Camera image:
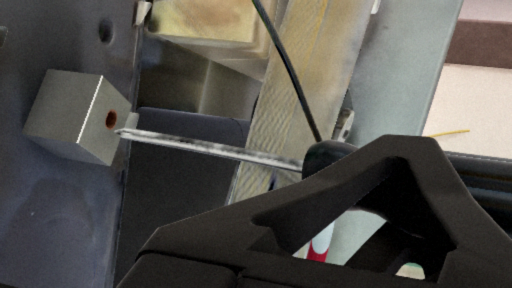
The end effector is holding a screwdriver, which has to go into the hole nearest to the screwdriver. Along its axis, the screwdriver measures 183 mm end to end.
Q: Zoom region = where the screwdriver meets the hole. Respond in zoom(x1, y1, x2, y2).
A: zoom(100, 70, 220, 190)
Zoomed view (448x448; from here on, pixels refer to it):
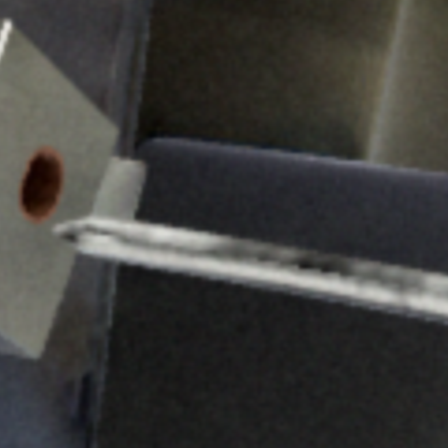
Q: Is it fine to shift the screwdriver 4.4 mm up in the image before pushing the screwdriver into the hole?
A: Not yet. Tilt the screwdriver's rear end 14.8° farther from the camera, pivoting on its leading end. Then make that move, and push it straight in.
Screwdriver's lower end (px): [55, 229]
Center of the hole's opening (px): [42, 185]
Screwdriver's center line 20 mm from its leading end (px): [195, 252]
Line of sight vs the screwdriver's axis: 43.2°
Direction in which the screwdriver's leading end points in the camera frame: [-0.84, -0.13, 0.53]
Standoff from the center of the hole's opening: 2.9 mm
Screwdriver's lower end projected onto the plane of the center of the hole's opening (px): [32, 225]
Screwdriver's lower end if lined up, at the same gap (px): [65, 188]
